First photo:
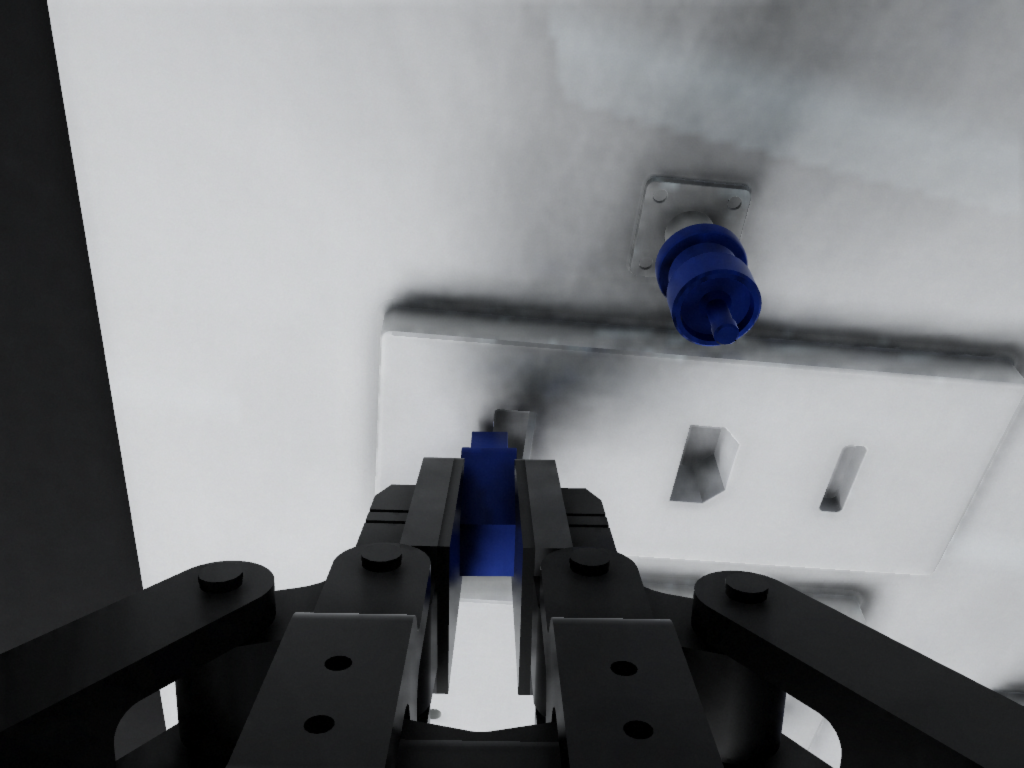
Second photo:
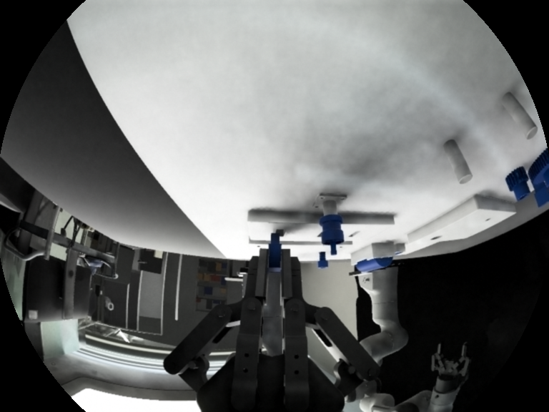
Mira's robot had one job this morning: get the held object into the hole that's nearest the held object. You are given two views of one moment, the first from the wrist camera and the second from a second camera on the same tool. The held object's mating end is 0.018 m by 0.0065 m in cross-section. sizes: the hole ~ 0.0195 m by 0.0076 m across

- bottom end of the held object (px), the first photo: (489, 476)
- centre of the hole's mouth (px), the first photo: (510, 452)
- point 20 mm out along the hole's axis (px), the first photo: (512, 527)
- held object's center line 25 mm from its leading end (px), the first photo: (487, 547)
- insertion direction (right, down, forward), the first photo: [-0.02, -0.58, 0.82]
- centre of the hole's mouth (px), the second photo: (280, 233)
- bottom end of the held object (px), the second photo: (275, 238)
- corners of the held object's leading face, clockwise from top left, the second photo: (271, 233), (279, 233), (279, 244), (271, 243)
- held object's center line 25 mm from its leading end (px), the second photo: (274, 268)
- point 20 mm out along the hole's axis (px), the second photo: (280, 258)
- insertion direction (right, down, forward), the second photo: [0.01, -0.91, 0.41]
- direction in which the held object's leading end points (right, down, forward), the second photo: [0.03, -0.78, 0.62]
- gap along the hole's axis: 3.9 mm
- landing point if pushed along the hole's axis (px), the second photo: (275, 234)
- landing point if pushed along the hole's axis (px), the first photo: (489, 462)
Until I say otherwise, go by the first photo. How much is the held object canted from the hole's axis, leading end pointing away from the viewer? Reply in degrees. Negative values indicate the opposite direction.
14
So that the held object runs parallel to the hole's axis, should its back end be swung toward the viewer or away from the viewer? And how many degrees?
away, 14°
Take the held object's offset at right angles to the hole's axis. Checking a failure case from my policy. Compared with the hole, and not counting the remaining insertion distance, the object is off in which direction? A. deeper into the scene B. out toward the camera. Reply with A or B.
A
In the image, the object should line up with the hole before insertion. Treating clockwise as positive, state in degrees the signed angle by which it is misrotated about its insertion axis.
-5°
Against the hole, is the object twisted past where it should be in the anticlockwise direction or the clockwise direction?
anticlockwise
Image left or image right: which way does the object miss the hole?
Image left
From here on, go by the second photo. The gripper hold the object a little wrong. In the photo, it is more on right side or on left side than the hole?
Left side
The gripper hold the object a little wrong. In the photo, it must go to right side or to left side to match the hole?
Right side
